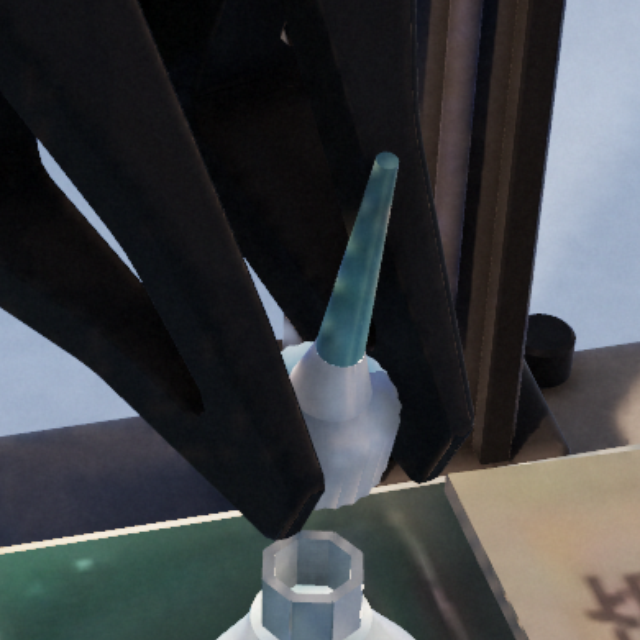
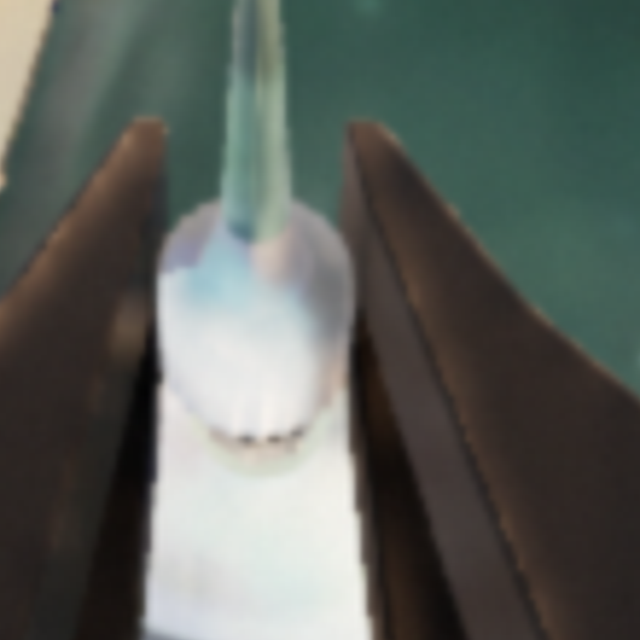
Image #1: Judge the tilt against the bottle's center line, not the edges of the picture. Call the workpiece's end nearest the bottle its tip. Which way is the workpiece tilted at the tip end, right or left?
Left

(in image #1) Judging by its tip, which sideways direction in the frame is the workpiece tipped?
Left

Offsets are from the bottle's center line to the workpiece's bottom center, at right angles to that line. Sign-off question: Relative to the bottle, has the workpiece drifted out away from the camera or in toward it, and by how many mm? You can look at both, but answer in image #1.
Out away from the camera, 2 mm

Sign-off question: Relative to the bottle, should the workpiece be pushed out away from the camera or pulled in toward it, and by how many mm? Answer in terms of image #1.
In toward the camera, 2 mm

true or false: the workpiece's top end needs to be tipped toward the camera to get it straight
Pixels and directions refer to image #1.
false

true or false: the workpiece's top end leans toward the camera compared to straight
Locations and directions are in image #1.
true

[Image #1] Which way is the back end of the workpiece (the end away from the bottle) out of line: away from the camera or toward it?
Toward it
